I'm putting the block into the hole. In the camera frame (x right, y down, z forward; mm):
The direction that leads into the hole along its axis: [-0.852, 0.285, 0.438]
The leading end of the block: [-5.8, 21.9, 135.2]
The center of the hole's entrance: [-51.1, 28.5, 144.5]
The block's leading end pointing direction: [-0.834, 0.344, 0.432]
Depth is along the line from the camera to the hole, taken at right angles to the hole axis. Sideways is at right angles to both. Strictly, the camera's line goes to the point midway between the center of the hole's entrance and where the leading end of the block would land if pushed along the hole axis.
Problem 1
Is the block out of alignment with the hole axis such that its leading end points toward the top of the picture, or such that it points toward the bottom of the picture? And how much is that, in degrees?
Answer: 4° down
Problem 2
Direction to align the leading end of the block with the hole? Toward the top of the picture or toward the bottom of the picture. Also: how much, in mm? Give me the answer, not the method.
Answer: 6.6 mm up
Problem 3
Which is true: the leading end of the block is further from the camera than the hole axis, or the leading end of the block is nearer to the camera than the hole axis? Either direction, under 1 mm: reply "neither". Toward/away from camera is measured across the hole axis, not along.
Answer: Further
